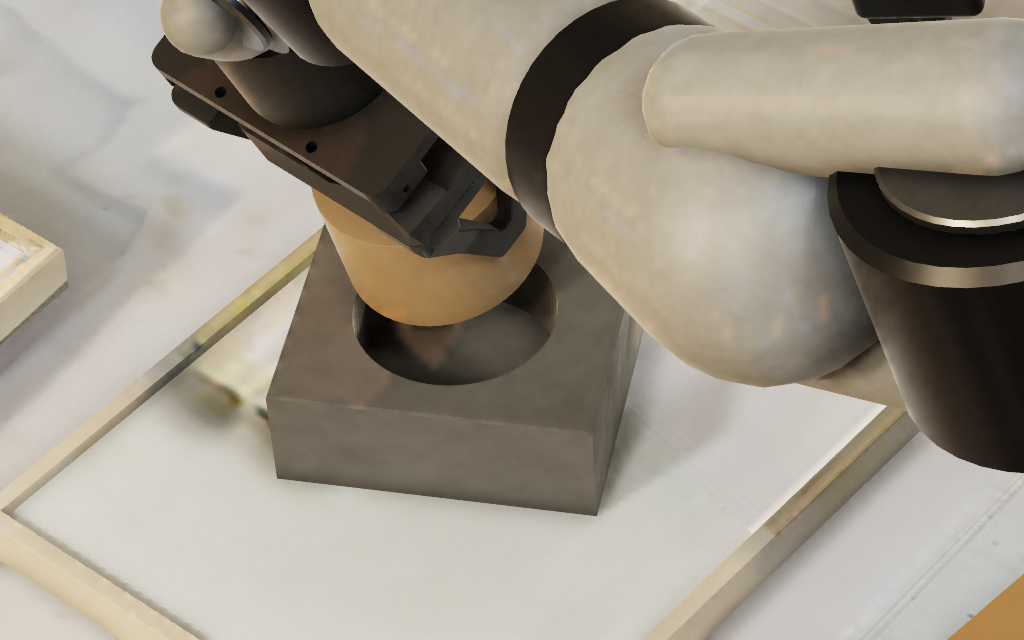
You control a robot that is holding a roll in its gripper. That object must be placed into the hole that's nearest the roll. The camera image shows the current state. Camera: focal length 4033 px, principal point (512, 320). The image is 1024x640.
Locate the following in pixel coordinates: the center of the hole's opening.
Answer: (454, 310)
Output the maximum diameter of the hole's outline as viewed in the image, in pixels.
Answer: 206
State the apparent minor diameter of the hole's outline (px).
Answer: 146
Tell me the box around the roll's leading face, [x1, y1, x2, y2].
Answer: [347, 161, 544, 327]
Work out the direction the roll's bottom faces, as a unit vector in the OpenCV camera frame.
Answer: [0.22, 0.55, 0.81]
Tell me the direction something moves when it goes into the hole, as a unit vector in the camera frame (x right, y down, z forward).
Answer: [0.05, 0.70, 0.71]
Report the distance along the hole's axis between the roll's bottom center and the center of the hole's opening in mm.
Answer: 13 mm
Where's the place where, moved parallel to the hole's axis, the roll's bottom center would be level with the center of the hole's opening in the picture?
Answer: (447, 270)
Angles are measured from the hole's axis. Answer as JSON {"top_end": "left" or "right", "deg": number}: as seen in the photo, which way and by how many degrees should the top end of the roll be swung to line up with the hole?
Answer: {"top_end": "right", "deg": 10}
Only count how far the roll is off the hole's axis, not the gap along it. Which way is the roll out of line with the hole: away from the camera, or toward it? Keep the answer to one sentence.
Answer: It is out of line away from the camera.
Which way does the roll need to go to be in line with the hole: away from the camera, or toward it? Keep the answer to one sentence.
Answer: It needs to go toward the camera.
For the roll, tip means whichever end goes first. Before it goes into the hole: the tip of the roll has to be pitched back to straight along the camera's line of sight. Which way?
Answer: Toward the lens
